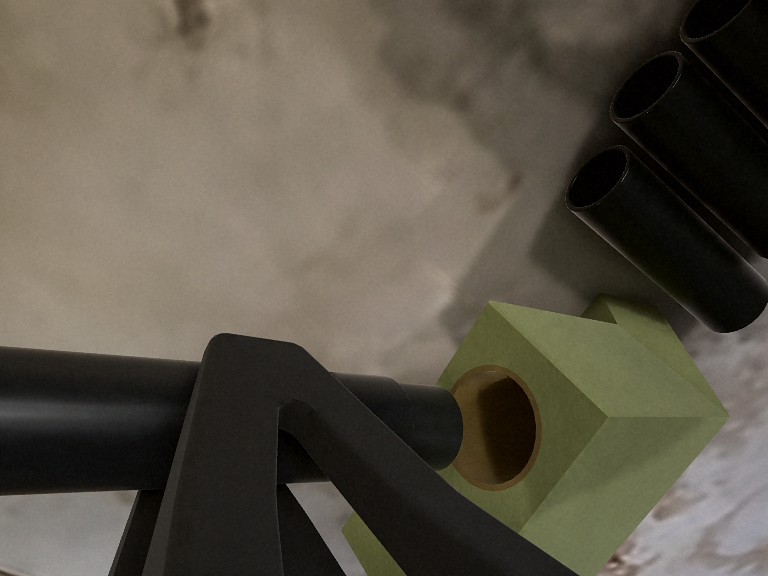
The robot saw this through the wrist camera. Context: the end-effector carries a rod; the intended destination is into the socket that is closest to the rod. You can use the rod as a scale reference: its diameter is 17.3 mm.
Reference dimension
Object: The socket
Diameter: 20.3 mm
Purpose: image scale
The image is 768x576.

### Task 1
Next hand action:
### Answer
Swing the rod's tail end 4° nearer to the camera, pivoting on its leading end. Move the rod 6.5 mm nearer to the camera. Then slide it straight in.
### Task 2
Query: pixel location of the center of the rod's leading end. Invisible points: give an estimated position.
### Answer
(433, 427)
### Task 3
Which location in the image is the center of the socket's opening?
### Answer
(488, 426)
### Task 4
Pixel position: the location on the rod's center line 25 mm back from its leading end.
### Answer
(319, 425)
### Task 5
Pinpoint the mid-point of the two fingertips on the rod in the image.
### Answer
(227, 387)
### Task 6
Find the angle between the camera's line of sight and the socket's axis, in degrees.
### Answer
38
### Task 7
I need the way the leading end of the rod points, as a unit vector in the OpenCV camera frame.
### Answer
[0.77, 0.14, 0.62]
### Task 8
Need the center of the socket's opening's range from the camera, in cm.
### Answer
13.0 cm
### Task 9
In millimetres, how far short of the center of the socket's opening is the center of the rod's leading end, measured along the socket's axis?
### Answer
7.8 mm
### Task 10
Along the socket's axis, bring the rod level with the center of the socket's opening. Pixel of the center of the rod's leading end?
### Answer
(461, 427)
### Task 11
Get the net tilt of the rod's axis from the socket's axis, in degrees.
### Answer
5
